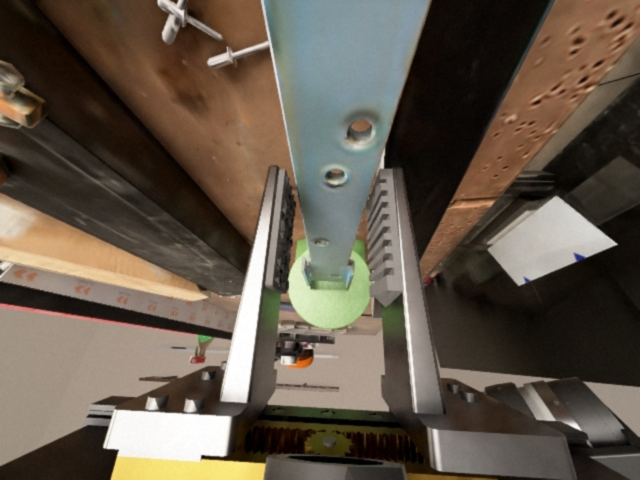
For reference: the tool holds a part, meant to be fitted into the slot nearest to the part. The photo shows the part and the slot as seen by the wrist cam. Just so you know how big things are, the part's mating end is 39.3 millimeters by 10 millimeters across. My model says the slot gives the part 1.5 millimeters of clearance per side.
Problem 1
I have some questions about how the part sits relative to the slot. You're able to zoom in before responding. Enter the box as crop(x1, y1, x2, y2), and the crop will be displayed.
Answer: crop(250, 220, 420, 390)
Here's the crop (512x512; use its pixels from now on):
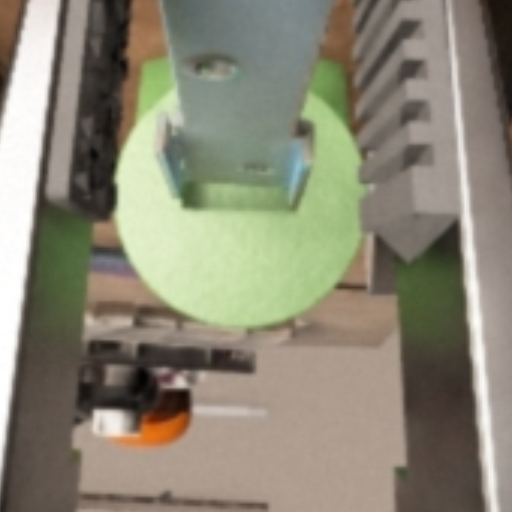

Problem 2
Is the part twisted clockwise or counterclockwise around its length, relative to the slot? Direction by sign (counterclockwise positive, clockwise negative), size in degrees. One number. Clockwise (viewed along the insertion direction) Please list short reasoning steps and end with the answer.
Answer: Across its leading end, its midline runs from (175, 184) to (298, 193)
Matched to the slot, that would run from (174, 187) to (298, 190)
So it's rolled about 3° clockwise
Answer: -3

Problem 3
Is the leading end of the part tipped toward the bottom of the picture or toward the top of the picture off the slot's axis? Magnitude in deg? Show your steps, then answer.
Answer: Leading end at (236, 188)
50 mm back along its center line: (237, 142)
If it were straight, that would be at (232, 181)
The difference has a component of 39.0 px toward the top of the picture
At about 4.2 px/mm, that's 39.0 / 4.2 = 9.3 mm
Its rear end leans asin(9.3 / 50) = 11° that way, so its leading end points toward the bottom of the picture
Answer: down, 11°

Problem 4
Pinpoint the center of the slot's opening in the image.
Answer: (239, 192)

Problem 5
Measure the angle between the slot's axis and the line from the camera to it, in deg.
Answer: 2°

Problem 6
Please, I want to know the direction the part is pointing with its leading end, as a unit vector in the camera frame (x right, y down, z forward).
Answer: [0.03, 0.41, 0.91]

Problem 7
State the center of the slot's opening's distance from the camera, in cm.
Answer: 23.6 cm

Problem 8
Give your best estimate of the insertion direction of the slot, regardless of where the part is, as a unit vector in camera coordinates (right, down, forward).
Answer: [0.06, 0.23, 0.97]

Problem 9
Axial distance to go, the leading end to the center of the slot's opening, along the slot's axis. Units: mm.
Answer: Can't tell exactly from nearly end-on: roughly 23 to 48 mm. A look from the side would settle it.

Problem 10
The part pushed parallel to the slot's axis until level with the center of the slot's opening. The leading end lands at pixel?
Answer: (238, 191)

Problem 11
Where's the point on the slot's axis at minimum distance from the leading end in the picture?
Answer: (238, 189)
